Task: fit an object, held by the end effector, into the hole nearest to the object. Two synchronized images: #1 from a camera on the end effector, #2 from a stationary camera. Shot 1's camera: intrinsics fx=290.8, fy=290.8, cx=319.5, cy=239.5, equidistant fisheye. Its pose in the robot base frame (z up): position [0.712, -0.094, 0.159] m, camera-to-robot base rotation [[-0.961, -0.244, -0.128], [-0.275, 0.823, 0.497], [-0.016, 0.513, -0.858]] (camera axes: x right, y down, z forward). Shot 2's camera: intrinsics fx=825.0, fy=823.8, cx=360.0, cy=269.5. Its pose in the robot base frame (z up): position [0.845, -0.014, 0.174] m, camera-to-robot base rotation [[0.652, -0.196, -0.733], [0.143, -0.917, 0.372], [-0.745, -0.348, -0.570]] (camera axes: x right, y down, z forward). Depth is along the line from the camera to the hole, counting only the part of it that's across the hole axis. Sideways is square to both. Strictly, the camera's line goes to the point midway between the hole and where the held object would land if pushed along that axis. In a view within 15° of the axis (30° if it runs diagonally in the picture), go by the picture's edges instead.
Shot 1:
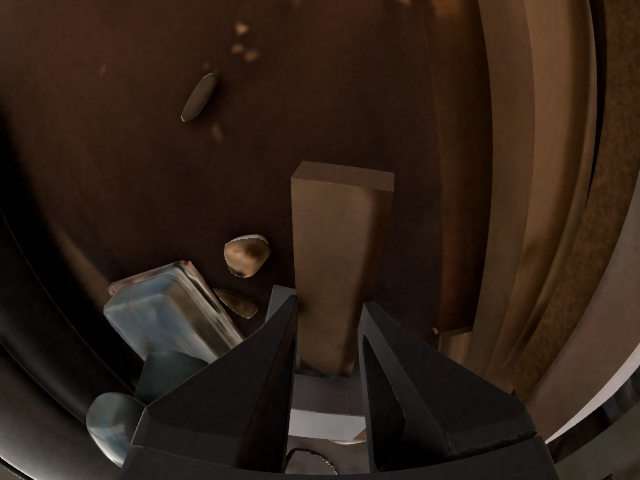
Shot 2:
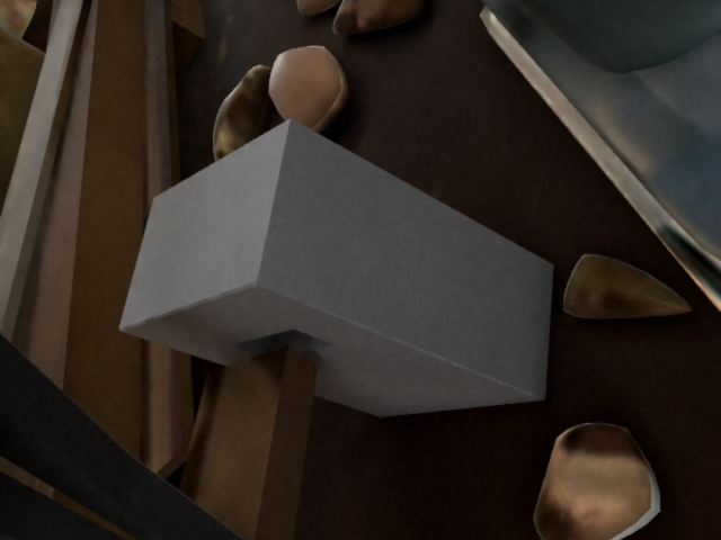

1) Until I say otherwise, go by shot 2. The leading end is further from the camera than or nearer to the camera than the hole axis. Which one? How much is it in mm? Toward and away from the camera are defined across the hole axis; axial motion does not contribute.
further, 4.3 mm
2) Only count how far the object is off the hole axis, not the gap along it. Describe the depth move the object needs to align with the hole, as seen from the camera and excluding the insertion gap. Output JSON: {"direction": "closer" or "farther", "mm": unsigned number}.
{"direction": "closer", "mm": 4.3}
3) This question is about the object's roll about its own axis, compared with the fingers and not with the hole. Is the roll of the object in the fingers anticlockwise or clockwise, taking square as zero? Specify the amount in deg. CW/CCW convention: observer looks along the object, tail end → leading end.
clockwise, 12°
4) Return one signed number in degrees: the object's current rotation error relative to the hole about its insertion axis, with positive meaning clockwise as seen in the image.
11
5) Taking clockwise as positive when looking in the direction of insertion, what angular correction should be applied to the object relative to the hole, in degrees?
-11°
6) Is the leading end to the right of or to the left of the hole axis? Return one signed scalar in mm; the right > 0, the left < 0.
-3.5
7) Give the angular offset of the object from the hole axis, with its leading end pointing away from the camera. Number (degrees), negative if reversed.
17
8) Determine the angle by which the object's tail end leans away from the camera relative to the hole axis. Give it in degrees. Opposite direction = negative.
-17
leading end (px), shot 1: [327, 364]
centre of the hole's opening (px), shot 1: [314, 367]
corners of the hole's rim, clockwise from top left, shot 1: [291, 354], [338, 362], [339, 380], [289, 372]
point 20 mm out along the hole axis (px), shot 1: [325, 347]
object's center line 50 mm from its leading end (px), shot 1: [332, 312]
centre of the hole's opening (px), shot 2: [280, 345]
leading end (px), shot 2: [261, 370]
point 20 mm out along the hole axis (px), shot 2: [265, 424]
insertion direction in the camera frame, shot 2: [0.14, -0.92, 0.37]
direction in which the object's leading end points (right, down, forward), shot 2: [0.09, -0.78, 0.62]
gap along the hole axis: 6.1 mm
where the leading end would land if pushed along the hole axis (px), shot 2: [266, 347]
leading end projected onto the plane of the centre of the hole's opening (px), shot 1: [324, 370]
